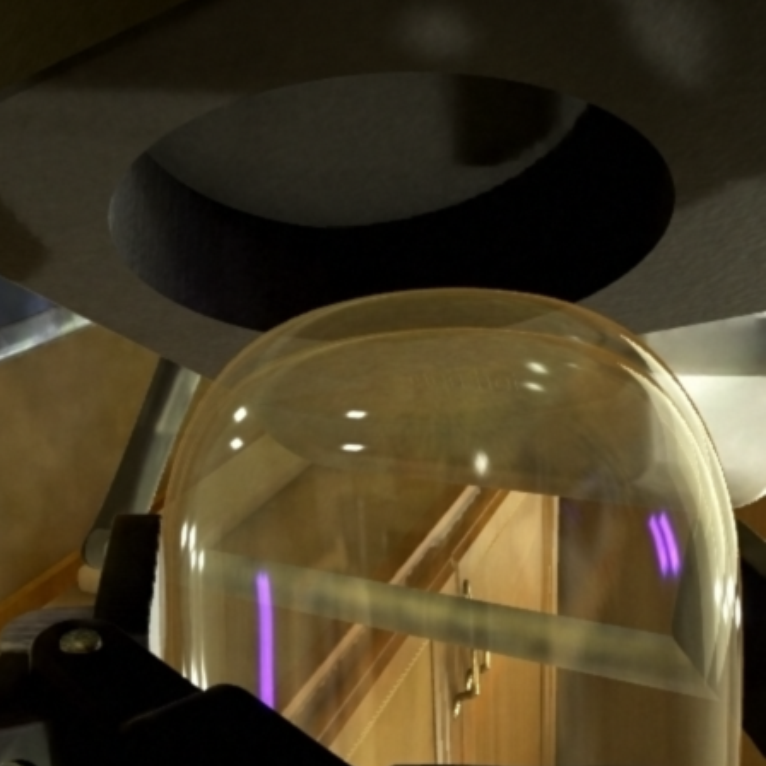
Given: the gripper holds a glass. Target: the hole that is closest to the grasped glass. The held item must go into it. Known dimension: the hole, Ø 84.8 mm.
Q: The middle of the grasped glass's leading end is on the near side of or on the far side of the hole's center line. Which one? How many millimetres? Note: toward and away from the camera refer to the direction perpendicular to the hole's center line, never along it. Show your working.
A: Leading end at x=427, y=342, hole at x=379, y=241
Gap along the axis ≈ 14.4 mm
Pushed straight in, it lands at x=426, y=258
Its miss has a component of 18.1 px to the far side
Scale that way ≈ 2.87 px/mm
Offset = 18.1 / 2.87 = 6.3 mm
Answer: 6.3 mm to the far side
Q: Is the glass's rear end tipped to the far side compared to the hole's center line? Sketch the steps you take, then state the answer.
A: If it were straight, the glass would be seen about 69° from end-on
It's seen about 71° from end-on
Its rear end leans 71 - 69 = 2° to the far side, so its leading end points to the near side
Answer: Yes
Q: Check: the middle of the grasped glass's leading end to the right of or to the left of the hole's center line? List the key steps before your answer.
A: Leading end at x=427, y=342, hole at x=379, y=241
Gap along the axis ≈ 14.4 mm
Pushed straight in, it lands at x=426, y=258
Its miss has a component of 47.3 px right
Scale that way ≈ 6.39 px/mm
Offset = 47.3 / 6.39 = 7.4 mm
Answer: Right
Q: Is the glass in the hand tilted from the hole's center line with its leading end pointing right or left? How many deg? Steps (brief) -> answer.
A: Leading end at x=427, y=342
50 mm back along its center line: x=435, y=661
If it were straight, that would be at x=428, y=660
The difference has a component of 6.8 px right
At about 6.86 px/mm, that's 6.8 / 6.86 = 1.0 mm
Its rear end leans asin(1.0 / 50) = 1° that way, so its leading end points left
Answer: 1° left
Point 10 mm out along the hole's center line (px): x=379, y=301
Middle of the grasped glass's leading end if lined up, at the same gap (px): x=379, y=328
